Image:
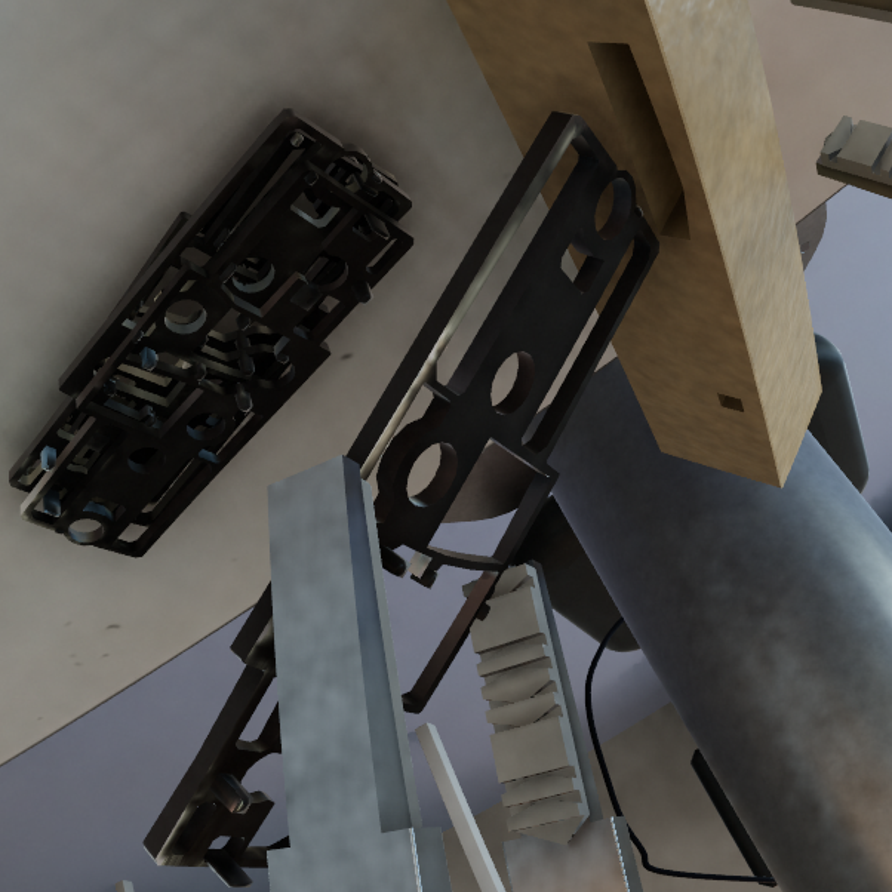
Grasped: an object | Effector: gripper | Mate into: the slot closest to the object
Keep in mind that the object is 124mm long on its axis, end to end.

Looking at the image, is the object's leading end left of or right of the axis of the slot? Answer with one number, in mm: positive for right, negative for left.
-2
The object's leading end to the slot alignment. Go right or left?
right
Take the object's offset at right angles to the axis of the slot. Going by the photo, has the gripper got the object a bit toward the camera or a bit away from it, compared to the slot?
A bit away from the camera, 4 mm.
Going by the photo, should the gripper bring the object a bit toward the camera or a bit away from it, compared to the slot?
A bit toward the camera, 4 mm.
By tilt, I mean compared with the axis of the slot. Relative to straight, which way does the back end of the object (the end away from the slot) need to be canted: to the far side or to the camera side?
Camera side
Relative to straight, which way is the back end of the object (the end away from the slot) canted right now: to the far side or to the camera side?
Far side
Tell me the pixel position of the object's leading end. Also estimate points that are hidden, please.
[621, 171]
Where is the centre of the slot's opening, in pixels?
[649, 149]
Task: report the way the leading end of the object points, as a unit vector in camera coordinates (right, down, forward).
[0.50, -0.85, 0.19]
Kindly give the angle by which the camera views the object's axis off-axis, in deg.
68
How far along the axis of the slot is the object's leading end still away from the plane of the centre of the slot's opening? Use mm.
4 mm
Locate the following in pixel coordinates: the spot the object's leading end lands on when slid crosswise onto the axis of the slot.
[639, 166]
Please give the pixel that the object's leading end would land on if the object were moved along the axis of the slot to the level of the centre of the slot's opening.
[630, 155]
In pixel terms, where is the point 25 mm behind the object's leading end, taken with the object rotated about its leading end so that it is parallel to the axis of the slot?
[548, 296]
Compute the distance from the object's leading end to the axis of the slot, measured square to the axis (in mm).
4
